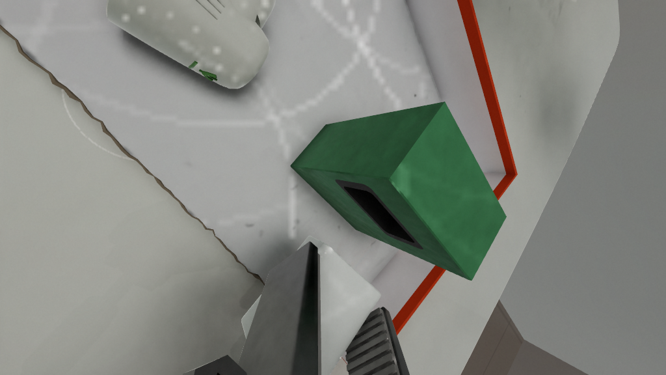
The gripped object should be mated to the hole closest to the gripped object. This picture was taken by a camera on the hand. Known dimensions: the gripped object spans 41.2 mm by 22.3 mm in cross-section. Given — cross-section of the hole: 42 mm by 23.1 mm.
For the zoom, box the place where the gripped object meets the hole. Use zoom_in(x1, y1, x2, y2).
zoom_in(260, 140, 430, 310)
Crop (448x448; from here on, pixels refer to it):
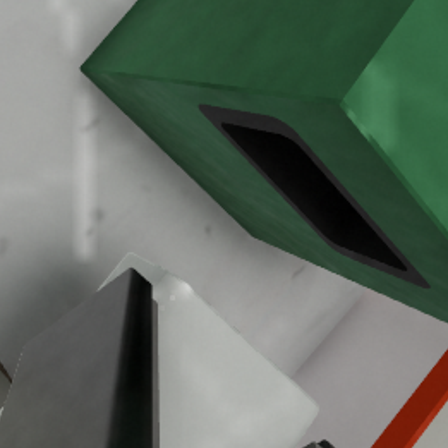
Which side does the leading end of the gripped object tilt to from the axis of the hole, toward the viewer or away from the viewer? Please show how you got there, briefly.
If it were straight, the gripped object would be seen about 87° from end-on
It's seen about 85° from end-on
Its back end leans 87 - 85 = 2° toward the viewer, so its leading end points away from the viewer
So: Away
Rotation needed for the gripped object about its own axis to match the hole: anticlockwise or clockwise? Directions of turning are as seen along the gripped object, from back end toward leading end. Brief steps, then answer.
Across its leading end, its midline runs from [149, 258] to [291, 388]
Matched to the hole, that would run from [155, 262] to [284, 383]
So it's rolled about 6° anticlockwise
So: Clockwise
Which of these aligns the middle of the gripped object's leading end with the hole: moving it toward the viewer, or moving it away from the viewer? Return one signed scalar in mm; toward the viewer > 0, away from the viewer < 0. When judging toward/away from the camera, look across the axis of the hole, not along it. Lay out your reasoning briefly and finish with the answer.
Leading end at [224, 327], hole at [314, 197]
Gap along the axis ≈ 29.5 mm
Pushed straight in, it lands at [313, 200]
Its miss has a component of 2.3 px away from the viewer
Scale that way ≈ 1.39 px/mm
Offset = 2.3 / 1.39 = 1.7 mm
So: 1.7
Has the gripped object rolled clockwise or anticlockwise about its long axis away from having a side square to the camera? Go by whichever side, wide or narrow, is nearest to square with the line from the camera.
Clockwise
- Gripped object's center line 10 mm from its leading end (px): [191, 373]
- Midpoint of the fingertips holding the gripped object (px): [192, 410]
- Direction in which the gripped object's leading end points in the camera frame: [0.61, -0.74, 0.29]
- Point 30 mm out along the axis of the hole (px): [222, 328]
